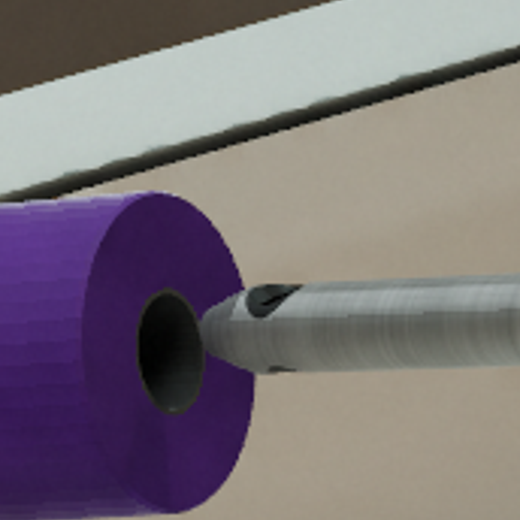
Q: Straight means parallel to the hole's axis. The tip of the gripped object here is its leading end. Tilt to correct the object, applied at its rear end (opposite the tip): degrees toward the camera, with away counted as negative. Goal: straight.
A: -15°
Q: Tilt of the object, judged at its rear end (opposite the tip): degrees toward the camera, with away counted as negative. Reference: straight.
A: 15°
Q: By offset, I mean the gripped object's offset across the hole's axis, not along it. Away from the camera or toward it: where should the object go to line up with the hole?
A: Away from it
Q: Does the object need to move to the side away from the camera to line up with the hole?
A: Yes
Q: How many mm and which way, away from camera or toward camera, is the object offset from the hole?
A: 4 mm toward the camera.
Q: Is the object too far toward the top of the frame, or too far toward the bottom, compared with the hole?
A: Too far toward the top
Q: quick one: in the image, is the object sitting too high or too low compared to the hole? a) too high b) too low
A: a
